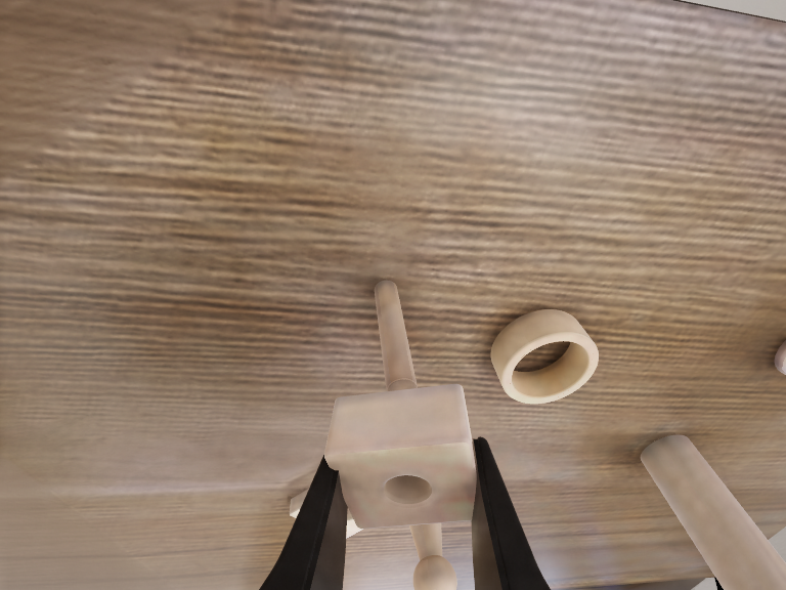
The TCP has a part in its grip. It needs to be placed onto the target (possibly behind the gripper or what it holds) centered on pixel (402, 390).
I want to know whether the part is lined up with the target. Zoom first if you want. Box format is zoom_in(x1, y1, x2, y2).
zoom_in(310, 320, 500, 510)
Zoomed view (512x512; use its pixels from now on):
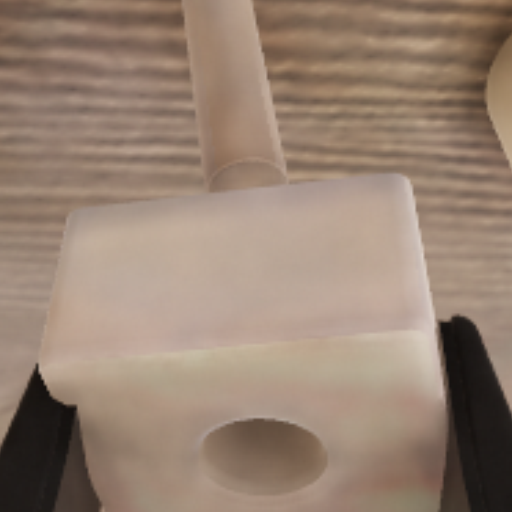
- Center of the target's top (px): (247,190)
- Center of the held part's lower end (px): (263,298)
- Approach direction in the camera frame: [-0.11, -0.57, 0.81]
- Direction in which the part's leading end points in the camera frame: [0.04, -0.54, 0.84]
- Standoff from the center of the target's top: 14.7 mm
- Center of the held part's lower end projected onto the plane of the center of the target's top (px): (244,177)
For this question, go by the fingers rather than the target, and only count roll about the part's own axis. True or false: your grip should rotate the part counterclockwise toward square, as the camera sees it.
False
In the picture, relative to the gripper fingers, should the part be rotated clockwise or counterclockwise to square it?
It should be rotated clockwise.
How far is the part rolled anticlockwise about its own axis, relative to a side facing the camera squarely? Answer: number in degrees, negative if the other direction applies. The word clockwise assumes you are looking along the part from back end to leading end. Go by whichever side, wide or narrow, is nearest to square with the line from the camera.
10.9
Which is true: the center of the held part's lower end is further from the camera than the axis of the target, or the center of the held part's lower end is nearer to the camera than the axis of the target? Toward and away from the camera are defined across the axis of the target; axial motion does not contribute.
Nearer
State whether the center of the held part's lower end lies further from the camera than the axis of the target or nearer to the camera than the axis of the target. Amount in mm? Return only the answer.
Nearer, 2.1 mm
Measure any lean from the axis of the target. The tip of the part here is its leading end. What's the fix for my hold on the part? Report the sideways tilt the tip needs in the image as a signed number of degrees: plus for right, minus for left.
-7.9°
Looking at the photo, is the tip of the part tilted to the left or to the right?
To the right.
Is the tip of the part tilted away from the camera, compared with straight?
Yes
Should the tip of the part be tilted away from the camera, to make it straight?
No
